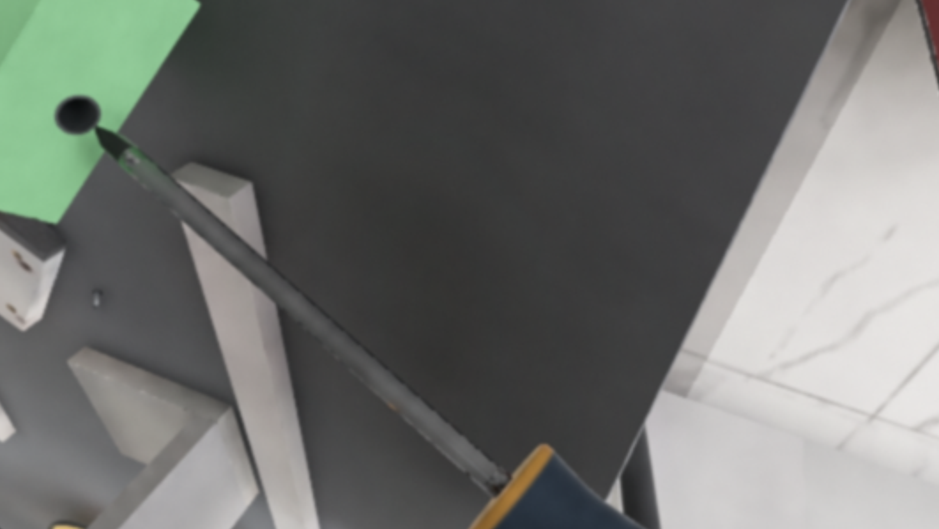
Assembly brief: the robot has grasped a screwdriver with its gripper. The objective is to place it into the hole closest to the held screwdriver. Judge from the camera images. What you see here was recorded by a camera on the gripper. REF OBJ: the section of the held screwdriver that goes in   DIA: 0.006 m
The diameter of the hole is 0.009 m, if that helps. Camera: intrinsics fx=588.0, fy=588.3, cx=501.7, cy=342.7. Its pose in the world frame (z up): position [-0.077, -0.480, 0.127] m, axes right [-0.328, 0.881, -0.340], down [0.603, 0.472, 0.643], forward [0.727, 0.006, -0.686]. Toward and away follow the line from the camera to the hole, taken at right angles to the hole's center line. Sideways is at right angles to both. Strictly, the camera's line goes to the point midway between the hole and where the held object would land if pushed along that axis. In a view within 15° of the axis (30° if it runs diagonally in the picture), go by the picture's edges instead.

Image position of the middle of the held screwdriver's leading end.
(97, 128)
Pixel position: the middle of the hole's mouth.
(78, 115)
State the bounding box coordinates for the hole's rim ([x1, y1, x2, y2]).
[58, 98, 97, 131]
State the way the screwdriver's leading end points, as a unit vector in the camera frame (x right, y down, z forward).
[-0.76, -0.64, 0.11]
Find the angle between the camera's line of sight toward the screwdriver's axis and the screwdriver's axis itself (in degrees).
46.7°
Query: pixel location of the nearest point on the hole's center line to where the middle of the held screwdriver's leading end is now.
(94, 130)
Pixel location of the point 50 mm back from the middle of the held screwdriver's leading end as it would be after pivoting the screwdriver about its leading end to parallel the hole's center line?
(234, 252)
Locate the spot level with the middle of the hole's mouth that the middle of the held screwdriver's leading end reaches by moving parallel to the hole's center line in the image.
(81, 113)
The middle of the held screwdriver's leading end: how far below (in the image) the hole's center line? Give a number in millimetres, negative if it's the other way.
-1
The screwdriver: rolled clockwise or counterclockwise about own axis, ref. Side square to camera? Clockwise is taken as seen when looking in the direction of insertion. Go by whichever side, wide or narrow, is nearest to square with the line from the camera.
counterclockwise
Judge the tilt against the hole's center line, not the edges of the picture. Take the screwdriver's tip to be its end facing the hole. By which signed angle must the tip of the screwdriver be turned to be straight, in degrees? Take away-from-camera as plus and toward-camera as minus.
+4.2°
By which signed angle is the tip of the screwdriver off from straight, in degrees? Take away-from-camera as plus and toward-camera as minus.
-4.2°
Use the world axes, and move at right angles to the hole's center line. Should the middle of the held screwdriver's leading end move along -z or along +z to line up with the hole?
+z
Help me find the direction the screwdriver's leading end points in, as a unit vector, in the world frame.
[-0.06, -0.97, -0.23]
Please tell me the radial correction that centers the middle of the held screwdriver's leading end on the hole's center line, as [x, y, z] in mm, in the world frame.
[0.4, -0.2, 0.7]
